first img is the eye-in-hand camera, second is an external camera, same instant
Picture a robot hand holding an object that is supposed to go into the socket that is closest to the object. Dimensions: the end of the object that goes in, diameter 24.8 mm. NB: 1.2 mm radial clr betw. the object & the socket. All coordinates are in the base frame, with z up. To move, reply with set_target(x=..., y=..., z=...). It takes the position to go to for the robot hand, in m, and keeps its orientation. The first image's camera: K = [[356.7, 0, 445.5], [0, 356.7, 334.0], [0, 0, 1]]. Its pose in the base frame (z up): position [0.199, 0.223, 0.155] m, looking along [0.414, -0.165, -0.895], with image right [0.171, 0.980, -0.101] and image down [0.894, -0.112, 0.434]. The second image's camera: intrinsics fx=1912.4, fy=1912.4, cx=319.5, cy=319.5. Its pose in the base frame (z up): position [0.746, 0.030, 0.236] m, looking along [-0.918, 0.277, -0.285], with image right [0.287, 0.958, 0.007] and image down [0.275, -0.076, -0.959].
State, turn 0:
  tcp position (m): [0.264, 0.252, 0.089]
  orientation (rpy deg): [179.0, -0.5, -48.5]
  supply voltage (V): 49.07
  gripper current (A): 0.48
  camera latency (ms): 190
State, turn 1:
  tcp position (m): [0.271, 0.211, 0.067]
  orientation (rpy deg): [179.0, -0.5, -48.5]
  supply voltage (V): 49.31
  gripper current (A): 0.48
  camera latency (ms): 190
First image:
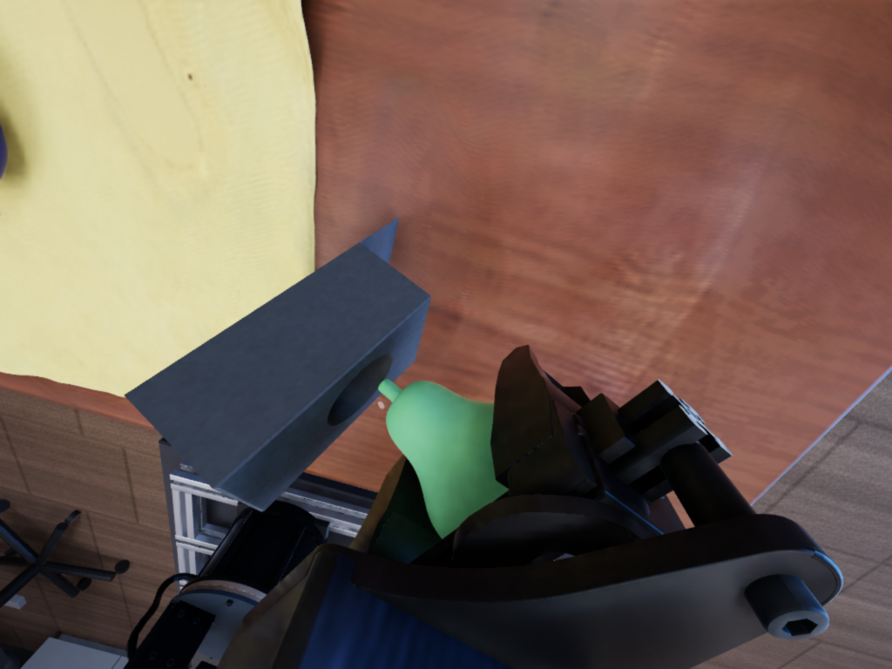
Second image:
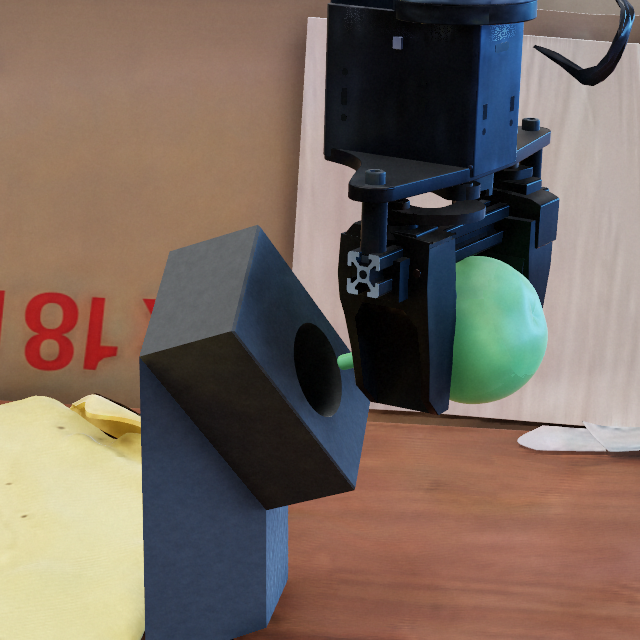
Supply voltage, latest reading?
49.31 V
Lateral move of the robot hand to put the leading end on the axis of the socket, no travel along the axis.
set_target(x=0.276, y=0.207, z=0.068)
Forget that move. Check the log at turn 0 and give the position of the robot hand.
[0.264, 0.252, 0.089]
